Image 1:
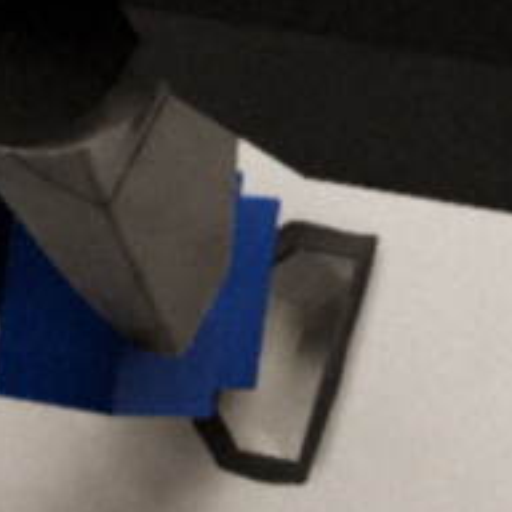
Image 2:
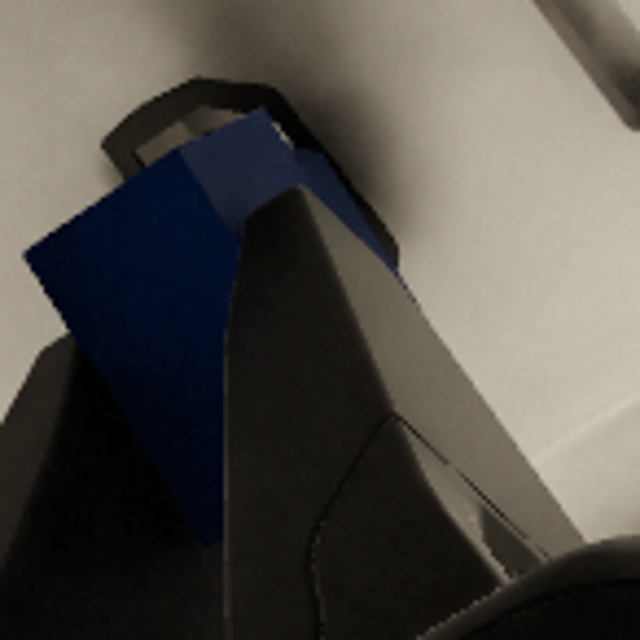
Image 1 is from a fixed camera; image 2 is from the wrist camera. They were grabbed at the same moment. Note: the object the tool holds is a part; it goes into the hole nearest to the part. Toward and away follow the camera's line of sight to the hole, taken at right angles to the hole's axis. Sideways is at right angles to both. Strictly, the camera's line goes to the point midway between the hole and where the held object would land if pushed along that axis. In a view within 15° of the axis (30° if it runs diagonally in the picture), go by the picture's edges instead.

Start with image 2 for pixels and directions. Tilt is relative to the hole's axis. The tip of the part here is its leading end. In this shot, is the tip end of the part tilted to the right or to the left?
It's tilted to the right.

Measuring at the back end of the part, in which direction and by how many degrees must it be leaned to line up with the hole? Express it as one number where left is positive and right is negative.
-13°

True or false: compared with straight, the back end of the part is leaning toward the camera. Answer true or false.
true

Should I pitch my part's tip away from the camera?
No.

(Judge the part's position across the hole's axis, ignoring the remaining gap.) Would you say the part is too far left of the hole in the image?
No
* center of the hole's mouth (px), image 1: x=278, y=349
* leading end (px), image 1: x=228, y=287
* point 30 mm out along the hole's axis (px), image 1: x=108, y=246
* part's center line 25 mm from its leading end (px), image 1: x=71, y=280
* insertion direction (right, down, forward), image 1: [0.48, 0.32, 0.82]
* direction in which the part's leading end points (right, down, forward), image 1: [0.52, 0.06, 0.85]
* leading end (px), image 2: x=325, y=262
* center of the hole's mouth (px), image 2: x=265, y=219
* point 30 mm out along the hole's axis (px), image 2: x=180, y=420
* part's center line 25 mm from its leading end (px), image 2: x=194, y=345
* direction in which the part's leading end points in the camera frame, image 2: [0.29, -0.02, 0.96]
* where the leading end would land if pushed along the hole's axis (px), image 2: x=335, y=232
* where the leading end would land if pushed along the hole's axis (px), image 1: x=255, y=304
